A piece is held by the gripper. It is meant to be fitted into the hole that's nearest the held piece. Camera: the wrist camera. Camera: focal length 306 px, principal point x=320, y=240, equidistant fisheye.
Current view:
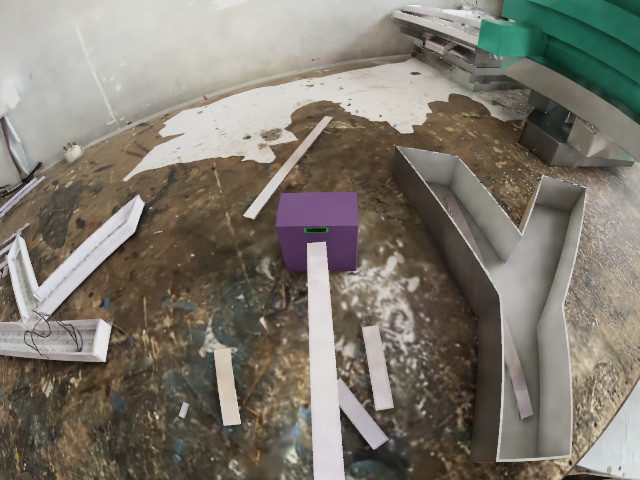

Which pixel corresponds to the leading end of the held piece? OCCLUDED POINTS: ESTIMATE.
x=316, y=243
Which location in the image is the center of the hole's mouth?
x=316, y=230
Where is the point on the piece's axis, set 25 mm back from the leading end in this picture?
x=317, y=266
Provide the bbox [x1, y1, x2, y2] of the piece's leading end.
[307, 241, 325, 245]
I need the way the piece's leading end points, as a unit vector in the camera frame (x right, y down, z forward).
[-0.04, -0.67, 0.74]
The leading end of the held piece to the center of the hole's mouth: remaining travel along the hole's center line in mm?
22.0 mm
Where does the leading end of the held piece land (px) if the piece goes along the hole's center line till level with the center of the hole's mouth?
x=317, y=223
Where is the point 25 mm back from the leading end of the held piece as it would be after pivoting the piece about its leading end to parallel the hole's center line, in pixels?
x=315, y=269
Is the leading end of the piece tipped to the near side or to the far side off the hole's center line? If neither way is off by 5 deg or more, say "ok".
Far side
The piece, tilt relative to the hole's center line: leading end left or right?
Left
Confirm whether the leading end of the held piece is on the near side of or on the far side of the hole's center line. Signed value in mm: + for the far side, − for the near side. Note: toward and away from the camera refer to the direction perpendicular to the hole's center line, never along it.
-8.8
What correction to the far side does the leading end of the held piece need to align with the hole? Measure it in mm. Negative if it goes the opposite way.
8.8
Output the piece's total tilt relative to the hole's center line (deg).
10
